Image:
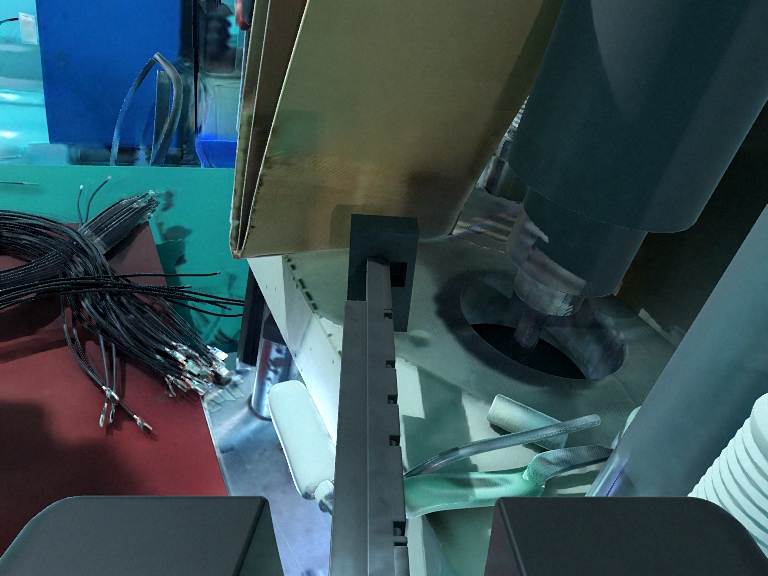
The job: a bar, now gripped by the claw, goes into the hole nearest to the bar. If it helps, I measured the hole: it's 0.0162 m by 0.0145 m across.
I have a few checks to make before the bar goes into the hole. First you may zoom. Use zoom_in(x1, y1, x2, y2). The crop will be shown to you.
zoom_in(320, 210, 450, 340)
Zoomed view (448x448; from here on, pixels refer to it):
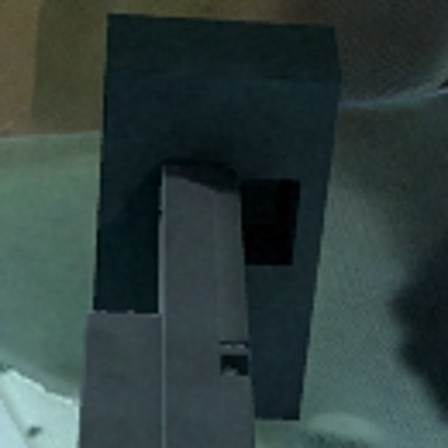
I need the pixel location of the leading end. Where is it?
(198, 203)
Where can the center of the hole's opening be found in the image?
(250, 222)
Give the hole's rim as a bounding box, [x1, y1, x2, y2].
[201, 176, 301, 266]
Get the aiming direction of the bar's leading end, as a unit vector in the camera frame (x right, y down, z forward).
[-0.02, -0.52, 0.86]
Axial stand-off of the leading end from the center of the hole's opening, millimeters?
5 mm
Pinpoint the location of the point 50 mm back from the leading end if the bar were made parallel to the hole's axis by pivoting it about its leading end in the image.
(202, 403)
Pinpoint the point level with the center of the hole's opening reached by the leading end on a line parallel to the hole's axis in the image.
(197, 186)
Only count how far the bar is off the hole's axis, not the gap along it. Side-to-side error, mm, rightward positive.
-8 mm
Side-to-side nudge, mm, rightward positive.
8 mm
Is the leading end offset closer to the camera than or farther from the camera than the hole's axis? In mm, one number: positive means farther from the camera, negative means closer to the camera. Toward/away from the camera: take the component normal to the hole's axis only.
-7
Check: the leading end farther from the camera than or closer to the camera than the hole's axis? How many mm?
Closer, 7 mm
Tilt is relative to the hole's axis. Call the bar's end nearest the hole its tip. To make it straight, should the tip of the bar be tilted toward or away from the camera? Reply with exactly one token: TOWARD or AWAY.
TOWARD
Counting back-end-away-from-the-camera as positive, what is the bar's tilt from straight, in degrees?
-3 degrees
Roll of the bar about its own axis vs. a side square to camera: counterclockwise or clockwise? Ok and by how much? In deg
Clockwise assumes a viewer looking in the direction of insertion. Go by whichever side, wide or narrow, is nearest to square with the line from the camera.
Clockwise, 4°
